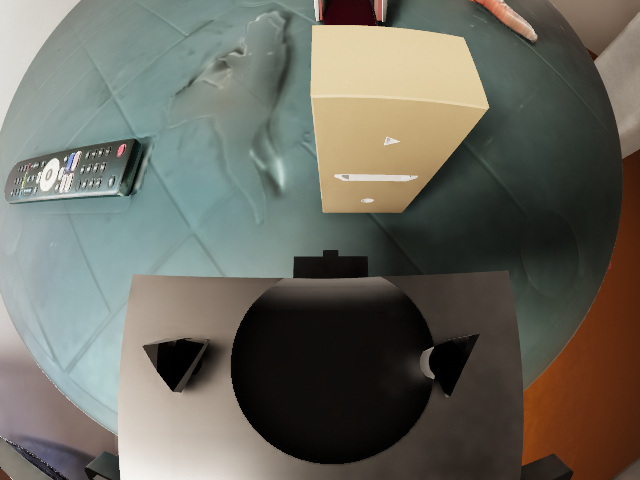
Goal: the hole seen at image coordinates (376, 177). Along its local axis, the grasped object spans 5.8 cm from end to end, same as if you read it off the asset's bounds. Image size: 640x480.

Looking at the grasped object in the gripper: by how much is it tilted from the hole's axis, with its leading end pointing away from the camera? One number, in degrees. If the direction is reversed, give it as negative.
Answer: 10

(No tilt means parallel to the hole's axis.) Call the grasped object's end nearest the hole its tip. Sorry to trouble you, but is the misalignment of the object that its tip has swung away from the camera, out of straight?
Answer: Yes

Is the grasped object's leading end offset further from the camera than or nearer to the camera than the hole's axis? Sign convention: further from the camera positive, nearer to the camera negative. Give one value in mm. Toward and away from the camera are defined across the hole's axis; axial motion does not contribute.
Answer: -6.0

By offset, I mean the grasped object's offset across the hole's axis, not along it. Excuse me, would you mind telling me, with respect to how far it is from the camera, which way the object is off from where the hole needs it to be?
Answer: Too near the camera

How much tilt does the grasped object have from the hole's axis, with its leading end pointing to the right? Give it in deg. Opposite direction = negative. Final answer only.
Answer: -1

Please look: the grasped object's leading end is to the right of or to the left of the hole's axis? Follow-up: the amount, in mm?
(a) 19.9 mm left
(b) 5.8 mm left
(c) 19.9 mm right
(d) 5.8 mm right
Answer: a
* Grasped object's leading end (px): (330, 250)
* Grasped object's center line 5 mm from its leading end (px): (330, 262)
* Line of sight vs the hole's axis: 68 deg
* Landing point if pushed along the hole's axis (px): (330, 173)
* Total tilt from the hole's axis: 10 deg
